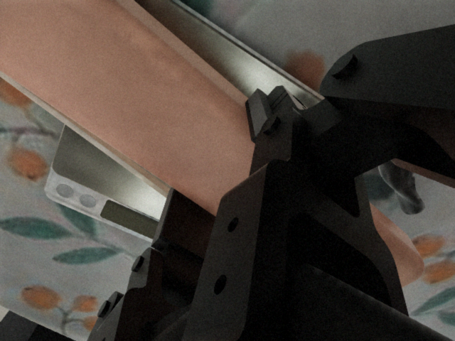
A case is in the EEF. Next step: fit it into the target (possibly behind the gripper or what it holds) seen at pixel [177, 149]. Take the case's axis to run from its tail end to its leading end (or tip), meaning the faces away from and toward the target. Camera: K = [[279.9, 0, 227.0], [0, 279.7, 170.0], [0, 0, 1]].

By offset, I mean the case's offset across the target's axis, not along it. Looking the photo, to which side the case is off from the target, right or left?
Right
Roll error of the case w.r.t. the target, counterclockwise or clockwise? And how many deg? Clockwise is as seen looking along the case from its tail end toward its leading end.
5 degrees counterclockwise
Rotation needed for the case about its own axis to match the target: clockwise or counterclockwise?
Clockwise
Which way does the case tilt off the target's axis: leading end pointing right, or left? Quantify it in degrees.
2 degrees right
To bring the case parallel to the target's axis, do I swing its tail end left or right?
Right
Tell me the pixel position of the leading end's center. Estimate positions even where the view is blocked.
(234, 154)
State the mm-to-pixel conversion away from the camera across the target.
2.0
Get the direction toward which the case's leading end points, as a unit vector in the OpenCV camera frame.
[0.06, -0.49, 0.87]
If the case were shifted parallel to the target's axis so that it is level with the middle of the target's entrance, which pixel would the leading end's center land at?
(234, 150)
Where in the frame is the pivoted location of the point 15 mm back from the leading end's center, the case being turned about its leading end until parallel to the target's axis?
(234, 172)
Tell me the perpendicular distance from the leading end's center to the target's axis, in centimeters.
2.58
